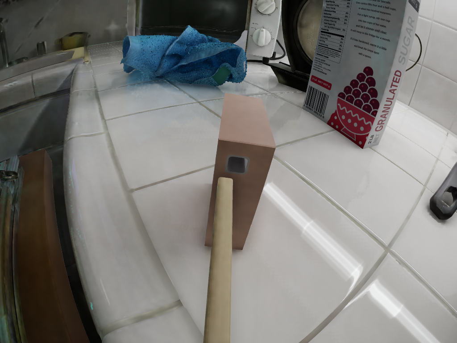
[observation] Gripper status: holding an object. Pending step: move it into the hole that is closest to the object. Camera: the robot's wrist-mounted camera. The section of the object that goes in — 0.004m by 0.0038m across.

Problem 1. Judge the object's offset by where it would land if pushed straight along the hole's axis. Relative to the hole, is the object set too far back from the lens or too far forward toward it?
Too far forward toward the lens, 2.5 mm.

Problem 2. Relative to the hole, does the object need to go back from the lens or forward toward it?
Back from the lens, 2.5 mm.

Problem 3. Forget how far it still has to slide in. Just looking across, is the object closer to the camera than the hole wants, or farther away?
closer

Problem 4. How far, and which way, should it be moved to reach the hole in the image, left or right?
3.3 mm right

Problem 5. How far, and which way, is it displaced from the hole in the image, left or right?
3.3 mm left

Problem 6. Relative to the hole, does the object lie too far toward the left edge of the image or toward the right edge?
It lies too far toward the left edge.
